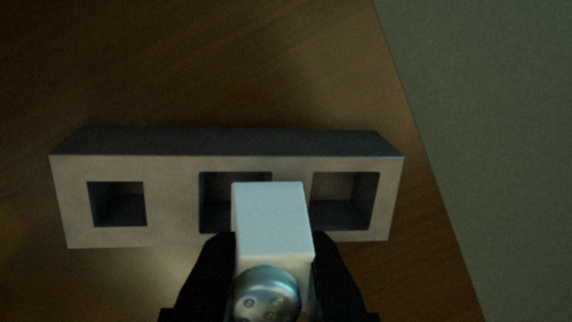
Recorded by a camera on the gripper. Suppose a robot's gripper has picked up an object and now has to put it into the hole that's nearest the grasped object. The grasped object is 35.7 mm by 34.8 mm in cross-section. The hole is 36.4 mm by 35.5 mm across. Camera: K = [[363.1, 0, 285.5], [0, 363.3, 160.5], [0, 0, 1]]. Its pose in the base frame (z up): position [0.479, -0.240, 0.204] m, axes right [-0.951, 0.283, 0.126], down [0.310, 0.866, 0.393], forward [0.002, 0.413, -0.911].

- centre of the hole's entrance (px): [234, 203]
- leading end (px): [265, 211]
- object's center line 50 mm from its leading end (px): [272, 279]
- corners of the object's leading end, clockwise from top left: [229, 181], [301, 180], [298, 238], [231, 240]
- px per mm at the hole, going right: 2.0
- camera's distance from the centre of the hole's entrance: 18.6 cm
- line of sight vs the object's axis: 31.3°
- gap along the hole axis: 1.0 mm
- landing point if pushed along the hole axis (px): [265, 210]
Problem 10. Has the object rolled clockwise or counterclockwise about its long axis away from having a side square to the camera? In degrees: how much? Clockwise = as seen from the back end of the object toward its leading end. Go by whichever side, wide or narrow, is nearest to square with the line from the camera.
clockwise, 5.7°
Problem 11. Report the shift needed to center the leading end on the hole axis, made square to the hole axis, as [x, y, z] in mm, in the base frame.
[13.2, -9.3, 0.0]
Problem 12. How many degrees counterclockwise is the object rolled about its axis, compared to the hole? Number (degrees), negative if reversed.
1.5
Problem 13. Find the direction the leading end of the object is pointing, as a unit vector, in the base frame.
[-0.02, 0.01, -1.00]
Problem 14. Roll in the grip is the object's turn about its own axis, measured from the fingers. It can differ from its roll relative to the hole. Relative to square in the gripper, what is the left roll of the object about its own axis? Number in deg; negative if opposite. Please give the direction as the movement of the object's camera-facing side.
1.4
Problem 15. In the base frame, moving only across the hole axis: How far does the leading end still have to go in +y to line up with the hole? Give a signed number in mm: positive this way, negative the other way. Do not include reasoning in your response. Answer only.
-9.3
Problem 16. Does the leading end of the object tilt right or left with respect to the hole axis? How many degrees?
right, 1.4°
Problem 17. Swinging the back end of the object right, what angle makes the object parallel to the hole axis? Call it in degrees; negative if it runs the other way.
1.4
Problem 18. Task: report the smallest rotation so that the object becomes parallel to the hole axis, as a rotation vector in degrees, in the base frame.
[0, -1, 0]
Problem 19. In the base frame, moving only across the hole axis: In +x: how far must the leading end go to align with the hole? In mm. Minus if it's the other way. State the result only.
13.2
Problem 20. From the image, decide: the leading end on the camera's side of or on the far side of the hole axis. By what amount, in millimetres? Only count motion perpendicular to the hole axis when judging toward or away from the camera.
far side, 5.6 mm
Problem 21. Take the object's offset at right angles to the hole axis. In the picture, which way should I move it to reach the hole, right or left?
left
